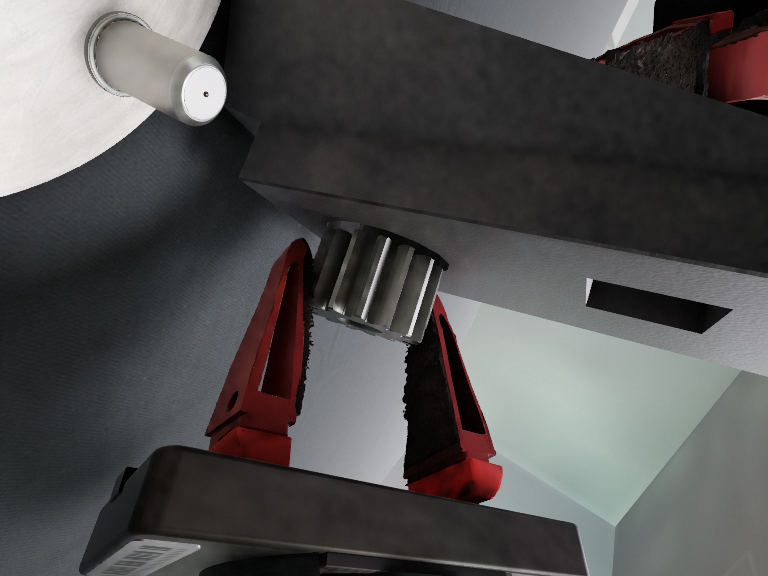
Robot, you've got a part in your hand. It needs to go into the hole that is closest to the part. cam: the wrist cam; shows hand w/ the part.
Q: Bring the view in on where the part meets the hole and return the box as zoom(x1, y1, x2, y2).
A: zoom(240, 120, 500, 380)
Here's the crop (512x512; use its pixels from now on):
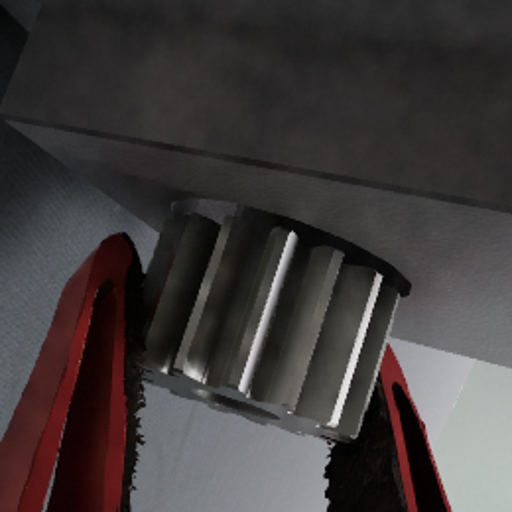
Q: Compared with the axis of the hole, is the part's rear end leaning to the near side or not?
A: Yes
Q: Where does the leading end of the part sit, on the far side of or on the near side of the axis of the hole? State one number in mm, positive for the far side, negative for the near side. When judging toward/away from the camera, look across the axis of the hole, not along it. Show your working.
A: Leading end at (281, 265), hole at (289, 252)
Gap along the axis ≈ 2.1 mm
Pushed straight in, it lands at (285, 253)
Its miss has a component of 2.7 px to the far side
Scale that way ≈ 1.3 px/mm
Offset = 2.7 / 1.3 = 2.1 mm
Answer: 2.1
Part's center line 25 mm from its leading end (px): (236, 403)
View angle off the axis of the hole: 77°
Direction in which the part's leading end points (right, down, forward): [0.30, -0.93, 0.19]
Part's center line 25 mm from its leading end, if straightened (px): (233, 402)
